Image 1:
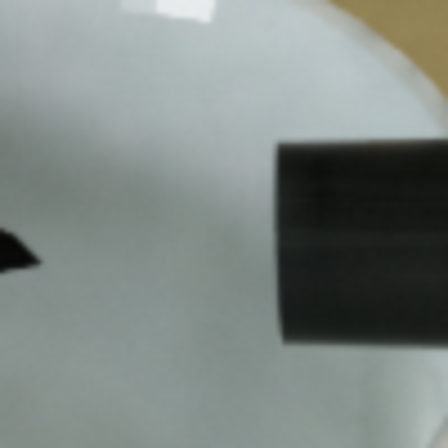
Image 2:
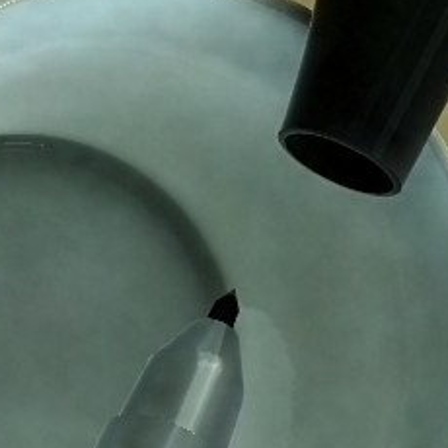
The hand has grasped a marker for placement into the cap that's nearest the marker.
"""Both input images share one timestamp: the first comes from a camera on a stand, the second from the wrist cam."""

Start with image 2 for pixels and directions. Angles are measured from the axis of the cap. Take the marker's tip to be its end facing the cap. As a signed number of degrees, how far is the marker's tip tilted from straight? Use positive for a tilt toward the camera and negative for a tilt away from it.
-22°
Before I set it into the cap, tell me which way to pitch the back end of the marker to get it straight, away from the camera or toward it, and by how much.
Away from the camera by 22°
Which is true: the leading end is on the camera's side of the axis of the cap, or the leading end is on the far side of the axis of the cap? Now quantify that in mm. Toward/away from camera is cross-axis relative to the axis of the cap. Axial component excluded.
3.5 mm to the far side
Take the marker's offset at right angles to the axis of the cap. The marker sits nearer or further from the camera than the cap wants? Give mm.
Further, 3.5 mm.
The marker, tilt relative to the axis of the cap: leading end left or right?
left
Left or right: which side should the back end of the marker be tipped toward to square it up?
Left
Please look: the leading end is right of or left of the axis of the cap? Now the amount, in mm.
4.5 mm left
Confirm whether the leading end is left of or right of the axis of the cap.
left
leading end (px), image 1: [44, 264]
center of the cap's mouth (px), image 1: [278, 243]
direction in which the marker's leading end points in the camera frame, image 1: [0.91, 0.30, 0.30]
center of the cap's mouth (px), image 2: [338, 163]
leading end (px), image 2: [234, 288]
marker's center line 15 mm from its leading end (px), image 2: [192, 388]
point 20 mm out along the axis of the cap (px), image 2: [265, 311]
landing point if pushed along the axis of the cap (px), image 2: [301, 155]
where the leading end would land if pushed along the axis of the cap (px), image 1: [281, 260]
